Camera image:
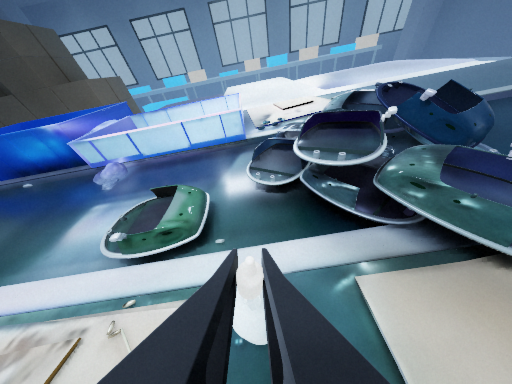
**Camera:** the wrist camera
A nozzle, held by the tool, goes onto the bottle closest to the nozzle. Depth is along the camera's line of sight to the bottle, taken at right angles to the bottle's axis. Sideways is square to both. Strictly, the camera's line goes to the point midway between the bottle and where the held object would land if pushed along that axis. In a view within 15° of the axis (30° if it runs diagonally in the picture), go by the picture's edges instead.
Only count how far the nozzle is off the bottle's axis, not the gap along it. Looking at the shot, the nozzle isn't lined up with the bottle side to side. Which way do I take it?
Left

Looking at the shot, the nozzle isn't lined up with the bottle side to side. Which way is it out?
Right

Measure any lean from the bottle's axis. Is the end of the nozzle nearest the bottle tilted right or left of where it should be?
left

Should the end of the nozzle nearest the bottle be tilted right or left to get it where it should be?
right

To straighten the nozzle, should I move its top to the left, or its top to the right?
Top to the left
